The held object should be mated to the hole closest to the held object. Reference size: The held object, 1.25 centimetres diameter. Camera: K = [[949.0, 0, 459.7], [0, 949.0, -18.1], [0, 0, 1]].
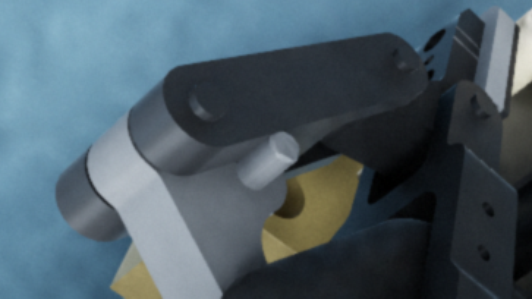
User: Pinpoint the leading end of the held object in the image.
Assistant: (364, 179)
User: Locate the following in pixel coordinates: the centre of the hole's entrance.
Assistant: (283, 194)
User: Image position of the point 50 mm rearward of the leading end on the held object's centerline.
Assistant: (513, 59)
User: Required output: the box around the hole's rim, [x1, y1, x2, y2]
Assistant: [260, 170, 304, 218]
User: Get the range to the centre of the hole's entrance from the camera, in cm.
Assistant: 25.6 cm
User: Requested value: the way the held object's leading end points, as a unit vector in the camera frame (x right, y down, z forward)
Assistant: [-0.71, 0.61, 0.34]
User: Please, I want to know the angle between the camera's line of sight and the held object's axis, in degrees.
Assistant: 58°
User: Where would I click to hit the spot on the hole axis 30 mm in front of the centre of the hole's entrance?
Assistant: (352, 141)
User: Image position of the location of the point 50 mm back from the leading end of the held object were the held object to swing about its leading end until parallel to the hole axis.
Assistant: (503, 78)
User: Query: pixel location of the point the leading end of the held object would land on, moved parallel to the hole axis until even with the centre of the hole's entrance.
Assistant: (303, 223)
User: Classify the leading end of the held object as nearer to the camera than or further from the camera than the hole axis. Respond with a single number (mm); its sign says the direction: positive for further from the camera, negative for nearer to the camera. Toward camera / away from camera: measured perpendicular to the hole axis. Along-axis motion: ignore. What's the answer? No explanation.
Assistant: 0.1
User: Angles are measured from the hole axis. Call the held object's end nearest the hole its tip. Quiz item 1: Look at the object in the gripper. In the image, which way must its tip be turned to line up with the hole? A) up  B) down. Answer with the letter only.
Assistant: A
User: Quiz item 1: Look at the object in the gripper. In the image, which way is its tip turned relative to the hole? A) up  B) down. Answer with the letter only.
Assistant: B
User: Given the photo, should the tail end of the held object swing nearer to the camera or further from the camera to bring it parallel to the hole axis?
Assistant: Nearer
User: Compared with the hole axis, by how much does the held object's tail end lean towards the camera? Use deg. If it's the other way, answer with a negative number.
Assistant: -11
